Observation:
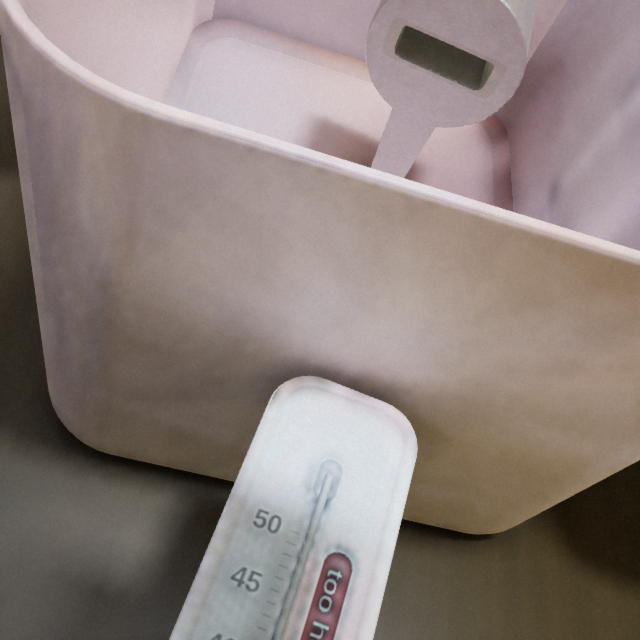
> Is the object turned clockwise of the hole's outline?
No.
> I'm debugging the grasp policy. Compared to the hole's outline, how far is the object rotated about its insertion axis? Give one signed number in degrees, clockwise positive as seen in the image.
-3°
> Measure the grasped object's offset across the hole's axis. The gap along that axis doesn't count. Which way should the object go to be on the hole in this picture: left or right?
left
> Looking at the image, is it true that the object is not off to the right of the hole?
No
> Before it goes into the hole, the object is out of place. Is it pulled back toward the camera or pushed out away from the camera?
Pushed out
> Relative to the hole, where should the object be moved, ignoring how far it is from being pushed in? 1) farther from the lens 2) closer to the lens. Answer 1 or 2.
2
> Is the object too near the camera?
No
